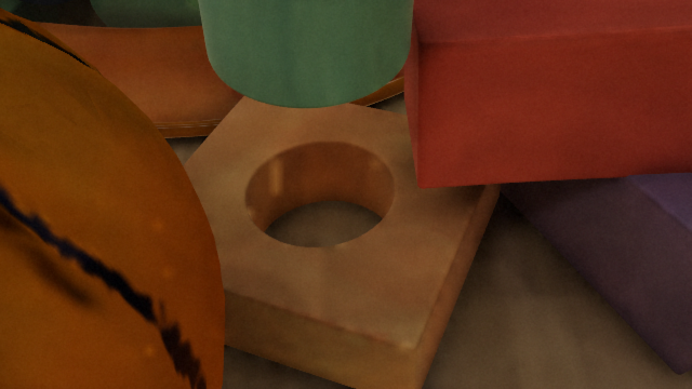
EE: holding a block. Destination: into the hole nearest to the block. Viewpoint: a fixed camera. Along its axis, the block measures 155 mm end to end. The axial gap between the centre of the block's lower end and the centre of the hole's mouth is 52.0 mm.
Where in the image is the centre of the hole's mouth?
(321,190)

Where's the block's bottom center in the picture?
(309,44)

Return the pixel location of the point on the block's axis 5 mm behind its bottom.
(307,21)

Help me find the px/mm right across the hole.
4.0

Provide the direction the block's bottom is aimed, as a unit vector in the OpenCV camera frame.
[0.01, 0.67, 0.74]

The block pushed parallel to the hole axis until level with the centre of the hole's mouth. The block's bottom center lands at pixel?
(328,243)

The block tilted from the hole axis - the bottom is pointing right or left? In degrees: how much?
2 deg left

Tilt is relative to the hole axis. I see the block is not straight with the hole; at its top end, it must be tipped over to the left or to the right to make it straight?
It must be tipped to the left.

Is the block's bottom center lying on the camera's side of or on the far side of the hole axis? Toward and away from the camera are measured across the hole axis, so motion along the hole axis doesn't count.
camera's side

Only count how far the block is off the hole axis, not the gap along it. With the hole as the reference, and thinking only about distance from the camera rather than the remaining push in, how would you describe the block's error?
Closer to the camera than the target

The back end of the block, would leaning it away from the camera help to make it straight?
Yes
